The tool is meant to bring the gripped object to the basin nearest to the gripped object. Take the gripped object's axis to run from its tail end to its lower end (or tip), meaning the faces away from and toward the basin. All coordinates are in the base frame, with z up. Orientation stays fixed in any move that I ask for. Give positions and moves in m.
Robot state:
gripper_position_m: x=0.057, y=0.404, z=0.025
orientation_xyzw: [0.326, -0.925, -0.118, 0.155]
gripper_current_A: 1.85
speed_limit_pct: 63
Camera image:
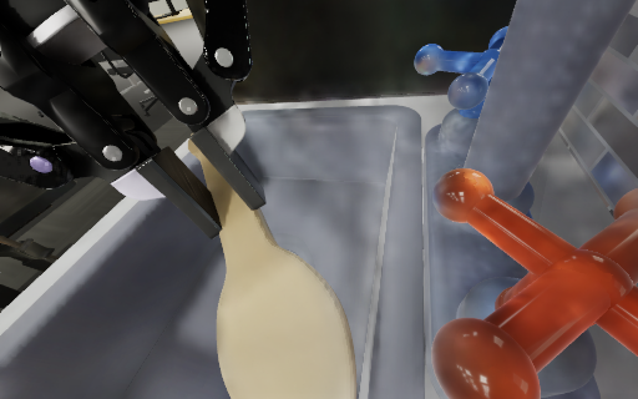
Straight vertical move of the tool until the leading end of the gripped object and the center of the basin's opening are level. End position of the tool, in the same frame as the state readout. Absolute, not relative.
x=0.057, y=0.404, z=0.007
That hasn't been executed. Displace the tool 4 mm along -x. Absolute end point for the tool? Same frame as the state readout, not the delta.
x=0.053, y=0.404, z=0.025
